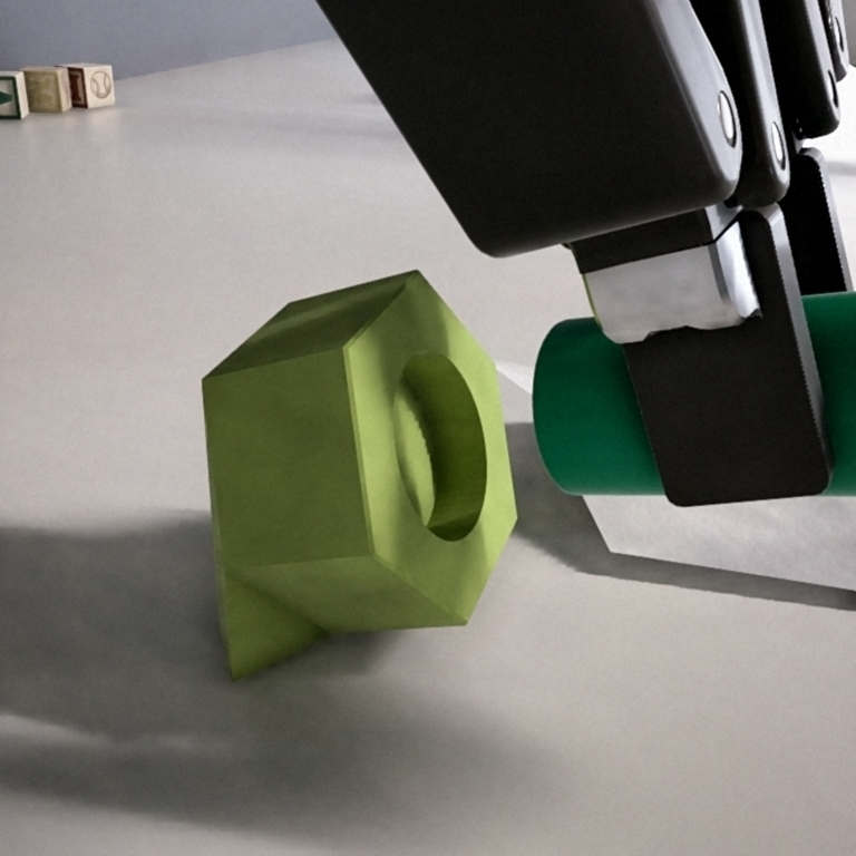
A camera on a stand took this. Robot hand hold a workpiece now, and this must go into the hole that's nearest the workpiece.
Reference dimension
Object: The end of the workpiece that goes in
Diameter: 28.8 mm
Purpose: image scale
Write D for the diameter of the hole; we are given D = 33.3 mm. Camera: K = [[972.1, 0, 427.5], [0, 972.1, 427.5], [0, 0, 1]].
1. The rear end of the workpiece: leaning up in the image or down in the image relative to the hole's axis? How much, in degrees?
Down, 6°
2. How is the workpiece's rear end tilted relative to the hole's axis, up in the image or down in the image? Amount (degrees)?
Down, 6°
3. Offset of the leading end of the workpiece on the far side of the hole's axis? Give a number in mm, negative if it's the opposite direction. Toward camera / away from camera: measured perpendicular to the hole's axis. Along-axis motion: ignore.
3
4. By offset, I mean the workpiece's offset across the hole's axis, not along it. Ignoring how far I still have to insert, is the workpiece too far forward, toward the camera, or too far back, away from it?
It's too far back.
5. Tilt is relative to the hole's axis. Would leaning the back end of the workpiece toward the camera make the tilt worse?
Yes
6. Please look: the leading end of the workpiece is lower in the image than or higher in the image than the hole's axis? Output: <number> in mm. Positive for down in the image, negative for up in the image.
-3
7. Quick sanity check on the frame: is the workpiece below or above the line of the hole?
Above
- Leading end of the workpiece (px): [567, 407]
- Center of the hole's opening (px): [444, 445]
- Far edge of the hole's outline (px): [484, 437]
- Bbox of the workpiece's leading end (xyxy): [528, 319, 600, 495]
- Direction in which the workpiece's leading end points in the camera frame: [-0.85, 0.03, 0.53]
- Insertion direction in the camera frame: [-0.87, 0.15, 0.47]
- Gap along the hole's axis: 22 mm
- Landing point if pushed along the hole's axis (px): [449, 427]
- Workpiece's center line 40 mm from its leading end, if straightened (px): [826, 364]
